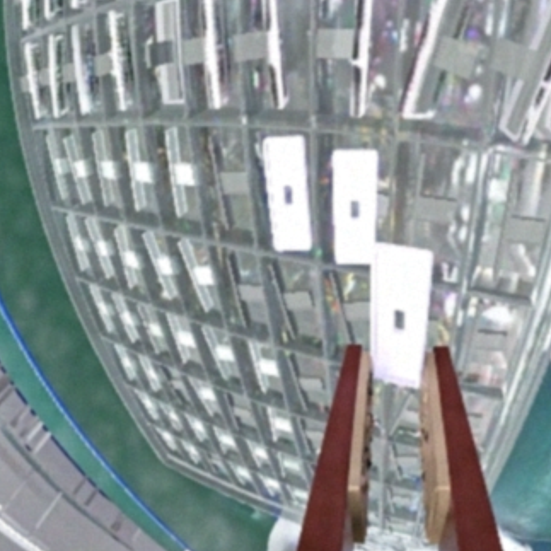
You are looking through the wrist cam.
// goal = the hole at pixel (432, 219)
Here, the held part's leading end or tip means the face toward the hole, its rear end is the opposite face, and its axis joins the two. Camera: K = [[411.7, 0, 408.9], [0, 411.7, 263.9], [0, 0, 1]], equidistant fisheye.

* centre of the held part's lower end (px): x=400, y=318
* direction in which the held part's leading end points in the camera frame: [0.25, -0.48, 0.84]
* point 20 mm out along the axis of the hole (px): x=415, y=255
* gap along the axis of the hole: 30.9 mm
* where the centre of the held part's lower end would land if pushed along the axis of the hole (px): x=429, y=250

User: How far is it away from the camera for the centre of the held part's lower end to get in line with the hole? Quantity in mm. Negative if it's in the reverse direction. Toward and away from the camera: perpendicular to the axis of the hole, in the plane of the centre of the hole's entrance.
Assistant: -9.2

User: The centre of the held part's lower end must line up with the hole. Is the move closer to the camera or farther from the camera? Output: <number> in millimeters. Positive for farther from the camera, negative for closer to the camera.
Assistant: -9.2

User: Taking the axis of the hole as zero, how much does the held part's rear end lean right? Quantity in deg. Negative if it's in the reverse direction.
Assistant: -1
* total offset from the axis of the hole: 9.6 mm
